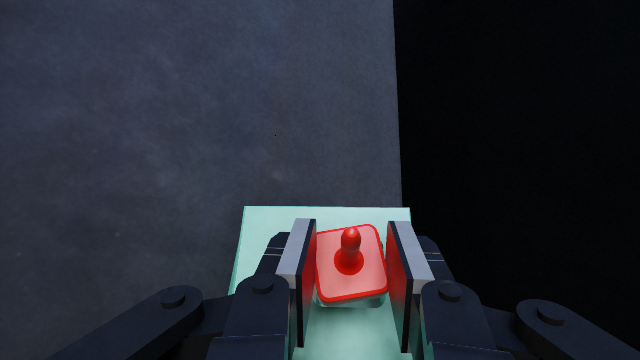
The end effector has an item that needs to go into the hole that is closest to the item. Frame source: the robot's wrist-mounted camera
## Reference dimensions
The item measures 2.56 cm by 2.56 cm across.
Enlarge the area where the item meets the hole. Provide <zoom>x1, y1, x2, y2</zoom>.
<zoom>250, 180, 420, 350</zoom>
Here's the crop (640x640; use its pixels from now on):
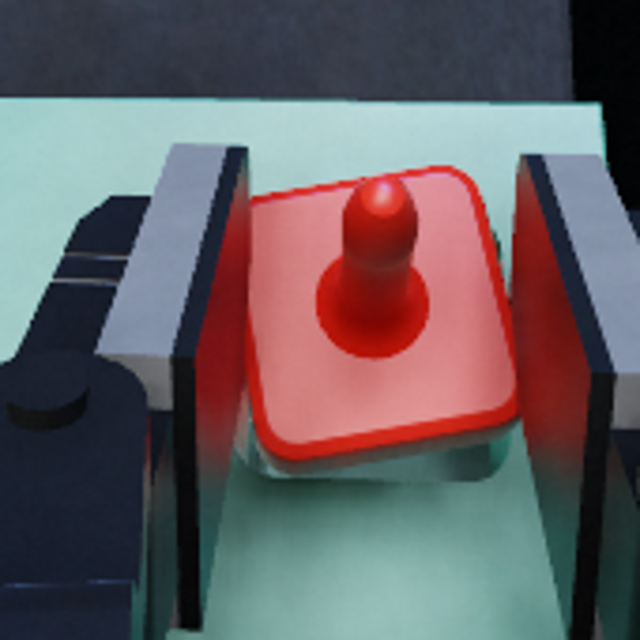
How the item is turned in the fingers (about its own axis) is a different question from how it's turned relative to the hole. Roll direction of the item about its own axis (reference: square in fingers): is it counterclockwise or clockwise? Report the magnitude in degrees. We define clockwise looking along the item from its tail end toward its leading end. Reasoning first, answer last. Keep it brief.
Across its leading end, its midline runs from (240, 347) to (498, 303)
Square in the fingers, that would run from (238, 320) to (502, 330)
So it's rolled about 12° counterclockwise
So: counterclockwise, 12°
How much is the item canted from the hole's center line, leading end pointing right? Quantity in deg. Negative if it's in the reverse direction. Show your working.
Leading end at (369, 325)
30 mm back along its center line: (380, 222)
If it were straight, that would be at (375, 230)
The difference has a component of 5.1 px right
At about 12.9 px/mm, that's 5.1 / 12.9 = 0.4 mm
Its tail end leans asin(0.4 / 30) = 1° that way, so its leading end points left
So: -1
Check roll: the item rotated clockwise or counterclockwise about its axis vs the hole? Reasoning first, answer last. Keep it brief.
Across its leading end, its midline runs from (240, 347) to (498, 303)
Matched to the hole, that would run from (238, 322) to (502, 328)
So it's rolled about 11° counterclockwise
So: counterclockwise
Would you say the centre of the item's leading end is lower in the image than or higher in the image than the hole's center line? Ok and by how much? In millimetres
lower, 3.0 mm
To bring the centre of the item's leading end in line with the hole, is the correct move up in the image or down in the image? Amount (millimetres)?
up, 3.0 mm
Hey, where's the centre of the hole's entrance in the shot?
(371, 339)
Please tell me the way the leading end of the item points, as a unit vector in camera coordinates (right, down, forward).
[0.04, 0.48, 0.88]
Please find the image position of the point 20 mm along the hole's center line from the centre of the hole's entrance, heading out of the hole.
(374, 290)
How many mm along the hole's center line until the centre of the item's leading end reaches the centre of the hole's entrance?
Can't tell exactly from nearly end-on: about 16 to 33 mm. A look from the side would help.
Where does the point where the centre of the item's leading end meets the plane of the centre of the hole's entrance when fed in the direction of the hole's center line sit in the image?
(367, 367)
